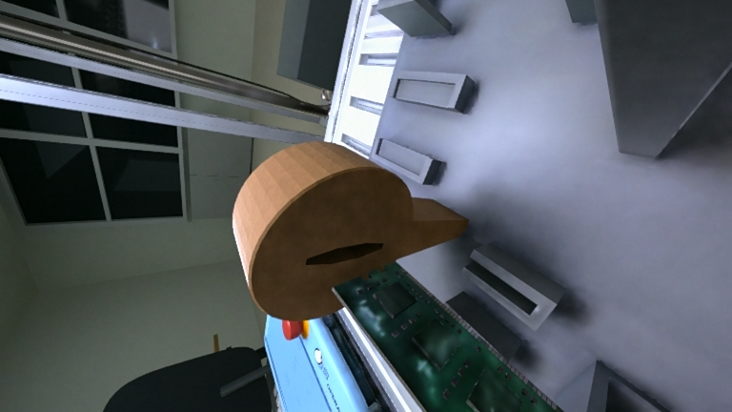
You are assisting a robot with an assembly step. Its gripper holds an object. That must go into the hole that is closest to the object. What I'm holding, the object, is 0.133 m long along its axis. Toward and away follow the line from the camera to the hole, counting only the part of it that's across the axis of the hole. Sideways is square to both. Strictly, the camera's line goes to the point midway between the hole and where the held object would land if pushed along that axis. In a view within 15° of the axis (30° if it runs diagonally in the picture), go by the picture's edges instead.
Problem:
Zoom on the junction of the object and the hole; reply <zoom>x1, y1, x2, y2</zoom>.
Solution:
<zoom>270, 142, 540, 412</zoom>
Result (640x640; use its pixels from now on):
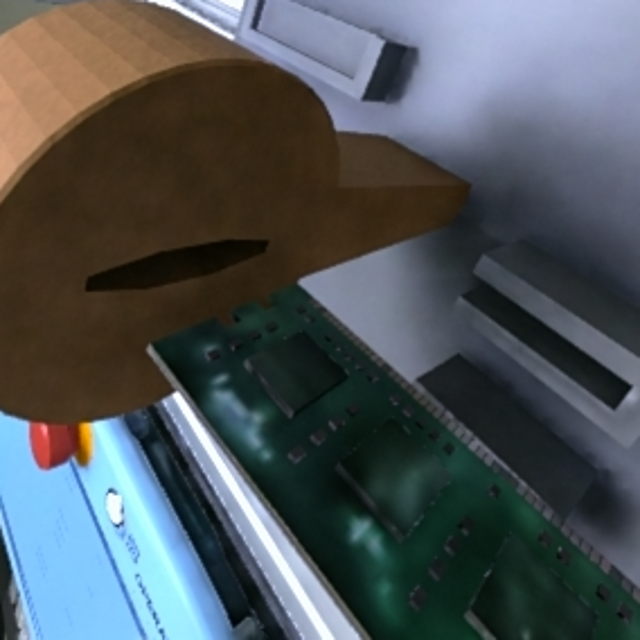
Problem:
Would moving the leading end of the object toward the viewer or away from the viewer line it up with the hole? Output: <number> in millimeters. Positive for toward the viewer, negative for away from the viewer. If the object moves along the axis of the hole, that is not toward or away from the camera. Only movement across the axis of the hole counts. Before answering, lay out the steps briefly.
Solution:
Leading end at (232,311), hole at (188,263)
Gap along the axis ≈ 9.1 mm
Pushed straight in, it lands at (198,271)
Its miss has a component of 13.0 px away from the viewer
Scale that way ≈ 3.9 px/mm
Offset = 13.0 / 3.9 = 3.3 mm
So: 3.3
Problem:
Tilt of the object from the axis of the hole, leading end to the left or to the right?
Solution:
left
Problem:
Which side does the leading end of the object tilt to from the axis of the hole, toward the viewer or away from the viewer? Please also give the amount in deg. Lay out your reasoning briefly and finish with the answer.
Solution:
If it were straight, the object would be seen about 60° from end-on
It's seen about 65° from end-on
Its back end leans 65 - 60 = 5° away from the viewer, so its leading end points toward the viewer
So: toward, 5°
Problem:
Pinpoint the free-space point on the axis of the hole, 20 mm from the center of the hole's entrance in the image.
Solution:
(272,363)
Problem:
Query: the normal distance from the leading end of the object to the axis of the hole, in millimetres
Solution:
3.3 mm
